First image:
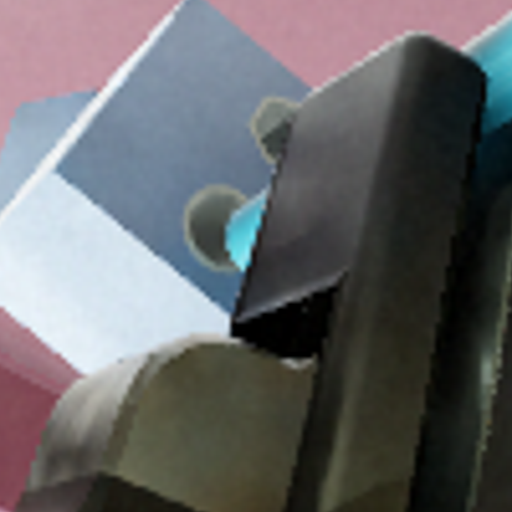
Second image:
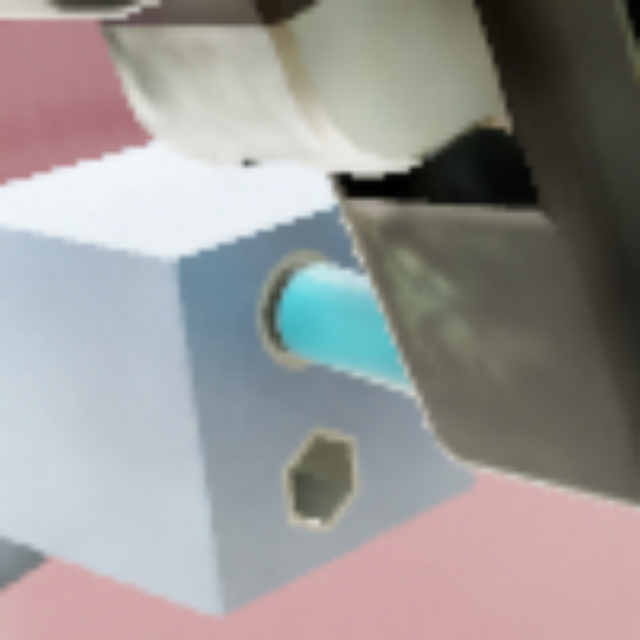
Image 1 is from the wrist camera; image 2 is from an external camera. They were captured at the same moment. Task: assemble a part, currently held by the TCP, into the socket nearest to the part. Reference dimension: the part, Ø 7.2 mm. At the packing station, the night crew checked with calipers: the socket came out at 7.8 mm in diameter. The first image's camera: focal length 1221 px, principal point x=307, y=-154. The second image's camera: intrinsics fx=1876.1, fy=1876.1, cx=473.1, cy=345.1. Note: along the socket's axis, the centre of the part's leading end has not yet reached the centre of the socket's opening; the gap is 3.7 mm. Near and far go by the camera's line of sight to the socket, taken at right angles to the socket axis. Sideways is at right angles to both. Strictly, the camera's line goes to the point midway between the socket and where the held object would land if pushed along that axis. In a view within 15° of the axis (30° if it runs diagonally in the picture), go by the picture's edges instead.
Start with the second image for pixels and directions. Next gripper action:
Tilt the part's back end 4° toward the top of the picture, pivoting on its leading end. Shift the part 3.0 mm to the far side. Then guide it straight in.

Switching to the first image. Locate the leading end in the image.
x=252, y=243

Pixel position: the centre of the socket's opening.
x=223, y=228

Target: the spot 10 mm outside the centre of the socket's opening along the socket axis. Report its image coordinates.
x=266, y=196

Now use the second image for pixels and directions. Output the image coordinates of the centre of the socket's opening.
x=302, y=309

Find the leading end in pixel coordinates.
x=307, y=309

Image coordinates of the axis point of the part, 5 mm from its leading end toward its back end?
x=352, y=323

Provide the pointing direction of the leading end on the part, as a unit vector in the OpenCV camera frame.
[-0.72, -0.22, 0.66]

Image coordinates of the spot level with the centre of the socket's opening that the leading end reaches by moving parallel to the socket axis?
x=274, y=302

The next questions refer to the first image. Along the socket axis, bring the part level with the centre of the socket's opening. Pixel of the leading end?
x=236, y=254

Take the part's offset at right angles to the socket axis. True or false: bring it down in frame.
False

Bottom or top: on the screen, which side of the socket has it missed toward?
bottom
